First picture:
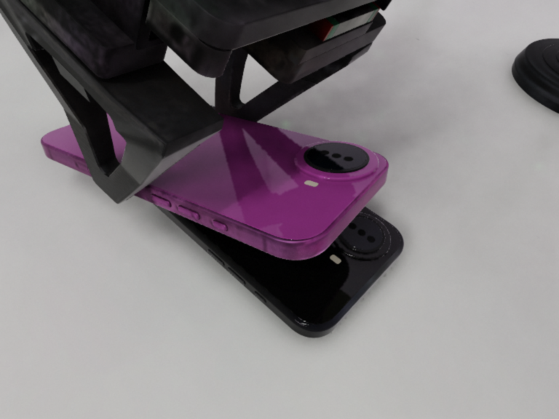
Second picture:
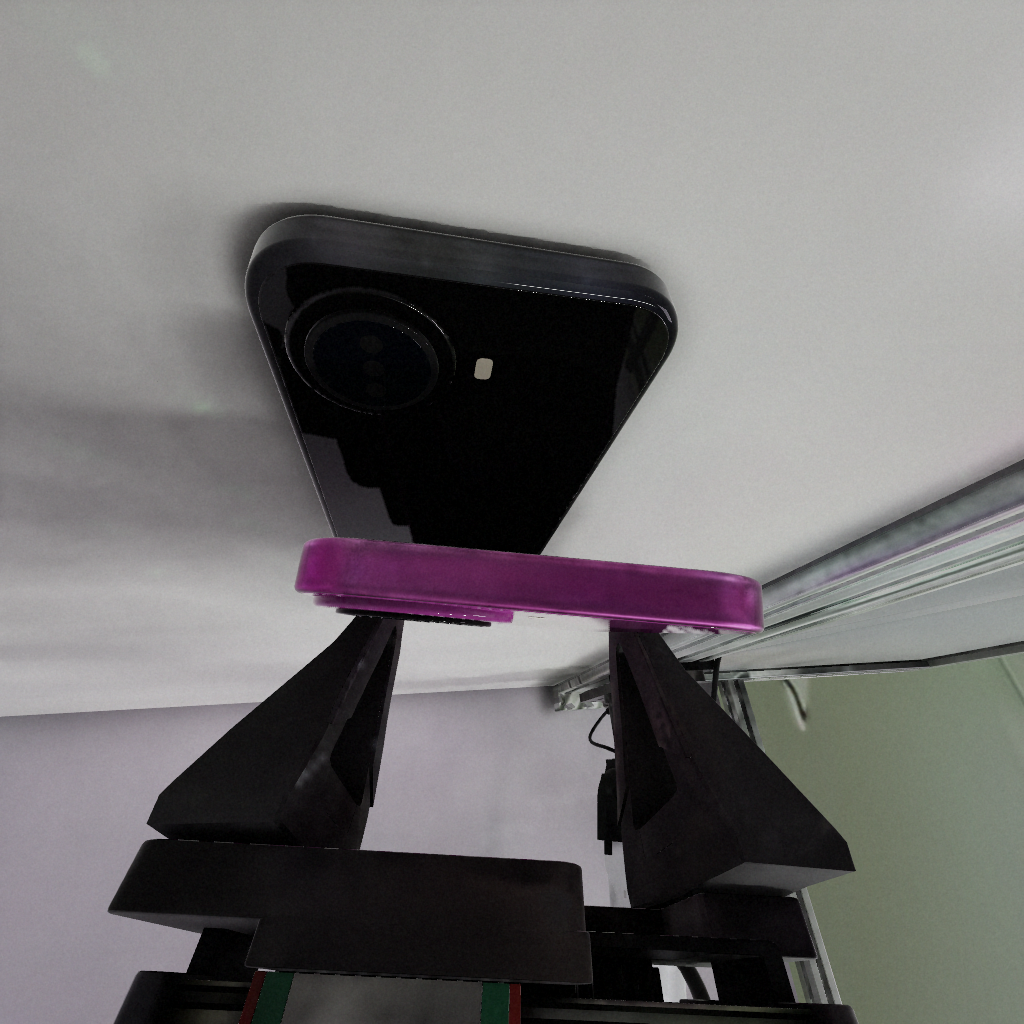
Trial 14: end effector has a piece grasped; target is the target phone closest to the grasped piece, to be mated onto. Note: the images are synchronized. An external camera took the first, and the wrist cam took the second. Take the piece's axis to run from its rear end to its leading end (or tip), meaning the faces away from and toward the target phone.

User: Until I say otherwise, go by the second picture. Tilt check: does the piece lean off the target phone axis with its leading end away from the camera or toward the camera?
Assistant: toward

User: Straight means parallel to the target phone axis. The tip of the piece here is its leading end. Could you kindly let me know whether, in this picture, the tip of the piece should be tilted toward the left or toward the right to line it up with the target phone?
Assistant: The tip should be tilted toward the left.

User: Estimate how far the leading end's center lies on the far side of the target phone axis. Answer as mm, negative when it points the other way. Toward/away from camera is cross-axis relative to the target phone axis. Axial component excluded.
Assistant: 12.7

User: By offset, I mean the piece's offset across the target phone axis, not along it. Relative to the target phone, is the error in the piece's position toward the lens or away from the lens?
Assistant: Away from the lens

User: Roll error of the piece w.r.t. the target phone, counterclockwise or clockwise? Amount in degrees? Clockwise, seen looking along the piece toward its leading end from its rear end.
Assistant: counterclockwise, 8 deg
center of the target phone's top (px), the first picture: (249, 190)
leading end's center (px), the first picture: (204, 163)
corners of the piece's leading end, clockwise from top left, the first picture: (35, 153), (153, 108), (395, 173), (307, 272)
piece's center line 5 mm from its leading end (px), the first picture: (203, 152)
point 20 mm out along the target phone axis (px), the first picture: (250, 159)
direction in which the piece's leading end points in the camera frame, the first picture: [0.01, 0.83, 0.56]
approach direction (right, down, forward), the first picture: [-0.09, 0.66, 0.74]
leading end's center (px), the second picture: (513, 594)
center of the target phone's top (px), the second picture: (451, 511)
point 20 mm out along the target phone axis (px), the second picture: (452, 576)
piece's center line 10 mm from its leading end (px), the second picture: (510, 629)
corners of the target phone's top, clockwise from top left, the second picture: (214, 234), (709, 303), (519, 589), (351, 591)
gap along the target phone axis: 22.1 mm
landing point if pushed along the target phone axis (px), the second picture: (507, 527)
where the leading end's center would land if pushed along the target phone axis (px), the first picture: (207, 197)
